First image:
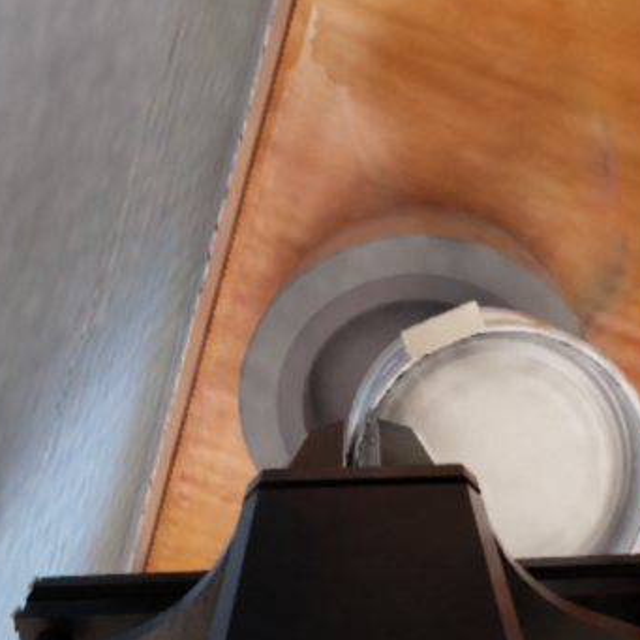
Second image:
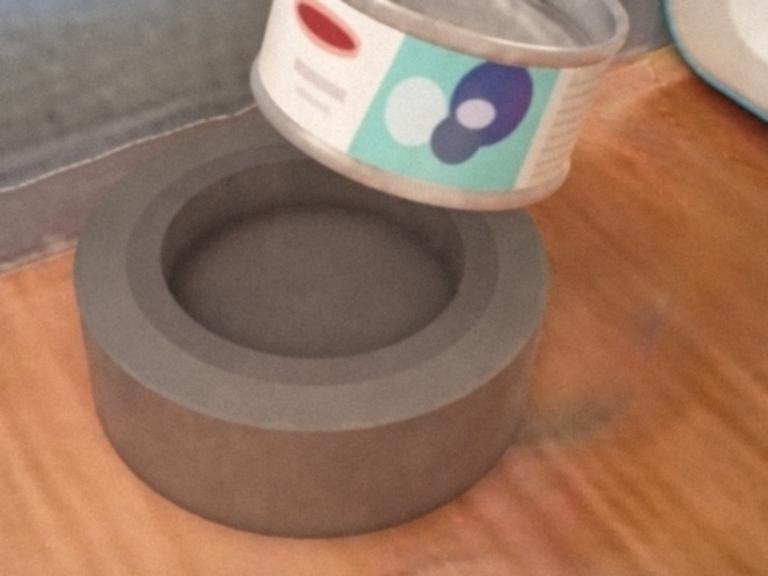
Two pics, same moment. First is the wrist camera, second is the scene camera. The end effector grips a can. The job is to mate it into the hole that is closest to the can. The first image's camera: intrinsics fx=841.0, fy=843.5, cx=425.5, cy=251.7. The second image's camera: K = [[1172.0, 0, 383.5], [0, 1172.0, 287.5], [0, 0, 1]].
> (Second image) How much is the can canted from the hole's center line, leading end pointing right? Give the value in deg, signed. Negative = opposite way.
-13.2
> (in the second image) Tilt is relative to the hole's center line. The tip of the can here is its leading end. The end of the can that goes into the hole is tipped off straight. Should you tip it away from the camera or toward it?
away
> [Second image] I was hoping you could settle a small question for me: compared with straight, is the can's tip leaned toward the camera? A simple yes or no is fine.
Yes
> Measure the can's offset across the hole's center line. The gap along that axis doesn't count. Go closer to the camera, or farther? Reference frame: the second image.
Farther.
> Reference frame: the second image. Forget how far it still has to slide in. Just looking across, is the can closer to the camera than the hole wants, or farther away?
closer
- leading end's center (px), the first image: (482, 442)
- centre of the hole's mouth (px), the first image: (418, 410)
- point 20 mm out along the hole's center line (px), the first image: (416, 443)
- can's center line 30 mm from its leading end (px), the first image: (504, 478)
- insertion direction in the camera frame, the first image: [0.02, -0.27, 0.96]
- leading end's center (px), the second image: (410, 119)
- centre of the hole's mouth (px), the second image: (314, 249)
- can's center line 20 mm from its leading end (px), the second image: (441, 28)
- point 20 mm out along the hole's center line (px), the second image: (315, 177)
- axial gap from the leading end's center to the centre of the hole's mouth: 37.6 mm
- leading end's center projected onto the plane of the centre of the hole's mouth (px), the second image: (399, 260)
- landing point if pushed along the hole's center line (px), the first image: (475, 378)
